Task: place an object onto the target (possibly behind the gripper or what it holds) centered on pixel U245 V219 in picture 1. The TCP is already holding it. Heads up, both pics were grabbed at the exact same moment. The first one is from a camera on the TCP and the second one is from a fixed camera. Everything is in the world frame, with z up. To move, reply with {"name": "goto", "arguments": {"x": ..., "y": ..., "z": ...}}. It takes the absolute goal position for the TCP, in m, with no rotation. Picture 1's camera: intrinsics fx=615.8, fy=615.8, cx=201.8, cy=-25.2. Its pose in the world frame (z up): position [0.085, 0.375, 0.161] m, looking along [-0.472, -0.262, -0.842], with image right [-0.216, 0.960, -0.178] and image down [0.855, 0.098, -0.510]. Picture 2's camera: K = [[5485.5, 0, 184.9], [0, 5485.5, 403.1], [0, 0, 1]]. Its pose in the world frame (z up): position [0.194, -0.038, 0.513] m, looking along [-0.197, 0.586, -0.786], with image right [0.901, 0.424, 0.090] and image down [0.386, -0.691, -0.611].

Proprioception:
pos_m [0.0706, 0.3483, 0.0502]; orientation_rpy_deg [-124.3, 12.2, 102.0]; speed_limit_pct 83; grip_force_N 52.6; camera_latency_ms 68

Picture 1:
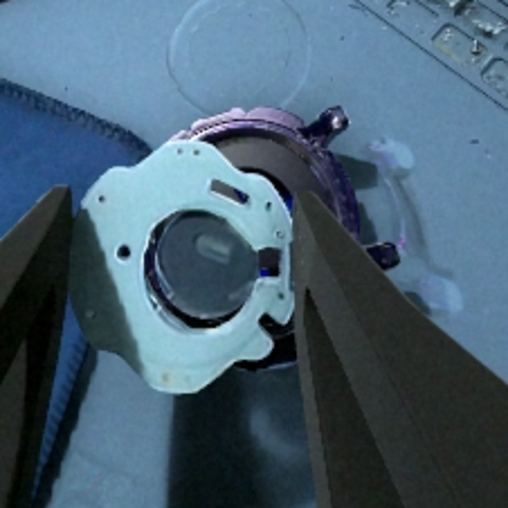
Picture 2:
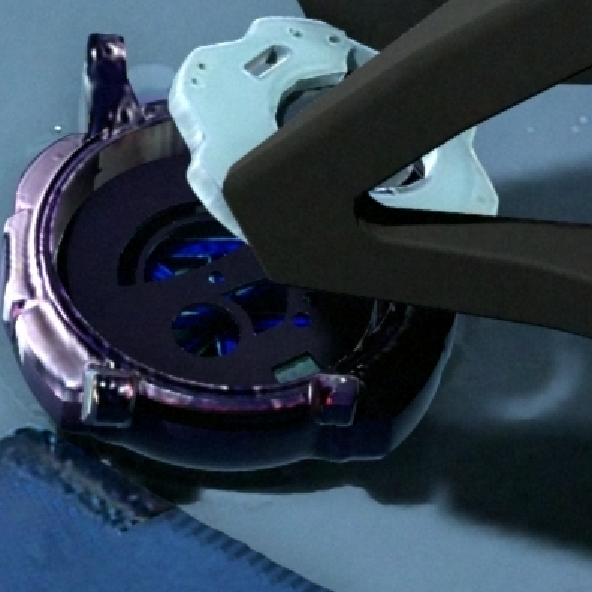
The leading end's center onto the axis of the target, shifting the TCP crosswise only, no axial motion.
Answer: {"name": "goto", "arguments": {"x": 0.0578, "y": 0.3531, "z": 0.0502}}
